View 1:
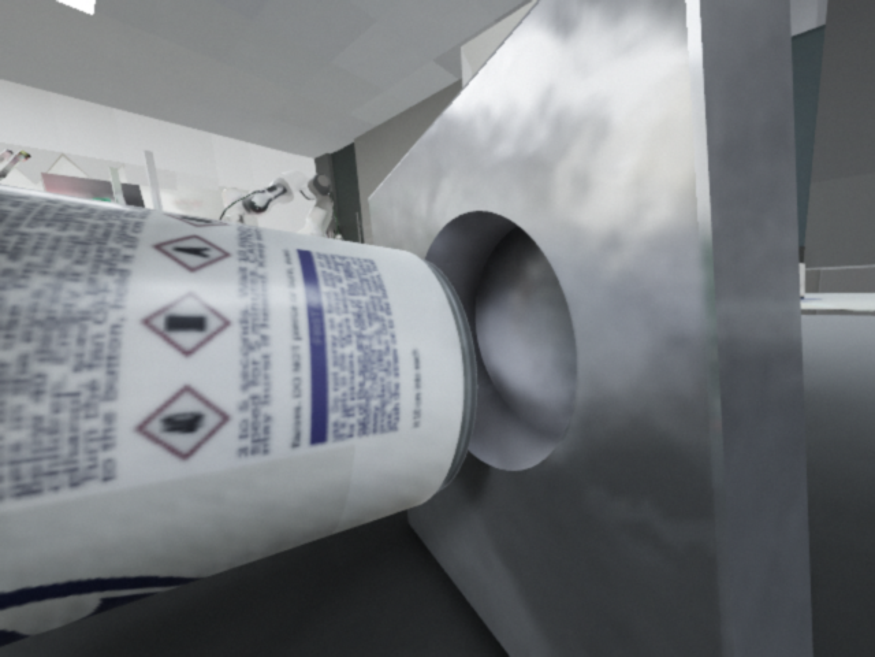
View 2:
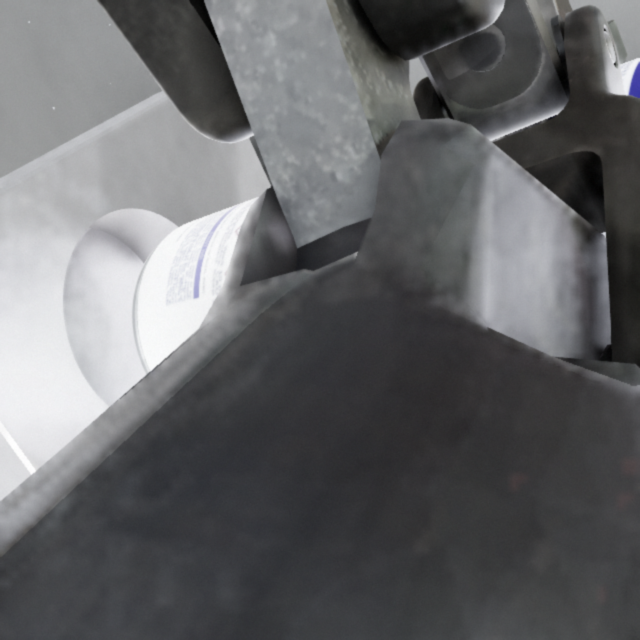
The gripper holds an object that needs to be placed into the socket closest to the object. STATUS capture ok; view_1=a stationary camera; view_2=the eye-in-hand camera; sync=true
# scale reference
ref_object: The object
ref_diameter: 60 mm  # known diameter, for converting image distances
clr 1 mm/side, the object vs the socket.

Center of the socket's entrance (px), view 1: x=470, y=342
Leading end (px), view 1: x=404, y=372
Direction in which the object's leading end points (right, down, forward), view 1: [0.83, 0.01, 0.56]
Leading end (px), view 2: x=217, y=325
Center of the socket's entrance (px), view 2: x=153, y=315
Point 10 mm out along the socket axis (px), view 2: x=179, y=310
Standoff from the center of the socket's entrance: 14.5 mm
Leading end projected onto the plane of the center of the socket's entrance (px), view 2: x=180, y=332
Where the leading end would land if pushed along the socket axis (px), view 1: x=452, y=361
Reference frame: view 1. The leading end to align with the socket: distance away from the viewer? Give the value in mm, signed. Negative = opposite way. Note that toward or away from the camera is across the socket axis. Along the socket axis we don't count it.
-10.6
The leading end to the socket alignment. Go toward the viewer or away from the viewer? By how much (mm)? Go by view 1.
Toward, 10.6 mm
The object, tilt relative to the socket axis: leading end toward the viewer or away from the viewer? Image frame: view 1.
Away
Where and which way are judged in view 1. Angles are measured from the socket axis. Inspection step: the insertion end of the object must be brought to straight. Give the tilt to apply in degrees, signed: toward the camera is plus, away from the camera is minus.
6°
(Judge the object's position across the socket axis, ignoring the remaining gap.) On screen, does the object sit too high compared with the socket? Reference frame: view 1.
No
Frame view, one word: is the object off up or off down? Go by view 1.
down
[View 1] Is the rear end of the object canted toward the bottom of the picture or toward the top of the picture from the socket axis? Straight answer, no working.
Up
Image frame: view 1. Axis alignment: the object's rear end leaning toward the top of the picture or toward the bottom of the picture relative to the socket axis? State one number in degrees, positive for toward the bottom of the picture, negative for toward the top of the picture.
-7
